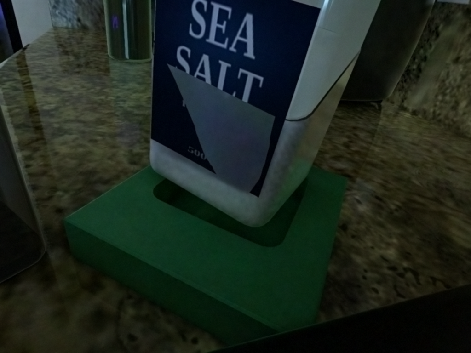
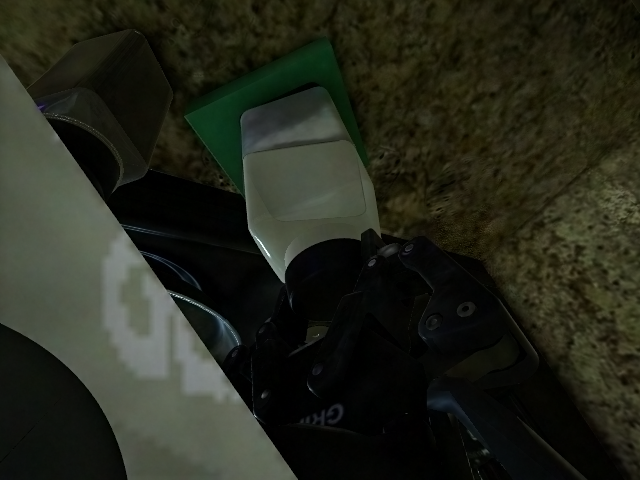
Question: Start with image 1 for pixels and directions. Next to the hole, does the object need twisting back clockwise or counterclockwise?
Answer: counterclockwise

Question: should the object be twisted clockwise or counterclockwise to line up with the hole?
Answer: counterclockwise

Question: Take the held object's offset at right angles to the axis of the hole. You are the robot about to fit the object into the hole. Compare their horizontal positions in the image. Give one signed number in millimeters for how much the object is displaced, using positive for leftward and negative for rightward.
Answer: +3.7 mm

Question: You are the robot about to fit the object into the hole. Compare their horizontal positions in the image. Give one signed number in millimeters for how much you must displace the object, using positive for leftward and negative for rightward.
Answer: -3.7 mm

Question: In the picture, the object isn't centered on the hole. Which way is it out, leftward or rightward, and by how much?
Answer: Leftward, 3.7 mm

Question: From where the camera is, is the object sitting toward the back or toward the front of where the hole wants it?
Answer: back

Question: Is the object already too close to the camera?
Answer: No

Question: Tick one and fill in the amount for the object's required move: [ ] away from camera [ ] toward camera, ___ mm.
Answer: Toward camera, 2.7 mm

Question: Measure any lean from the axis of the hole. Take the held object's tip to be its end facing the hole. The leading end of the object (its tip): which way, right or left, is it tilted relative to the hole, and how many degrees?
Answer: Left, 4°
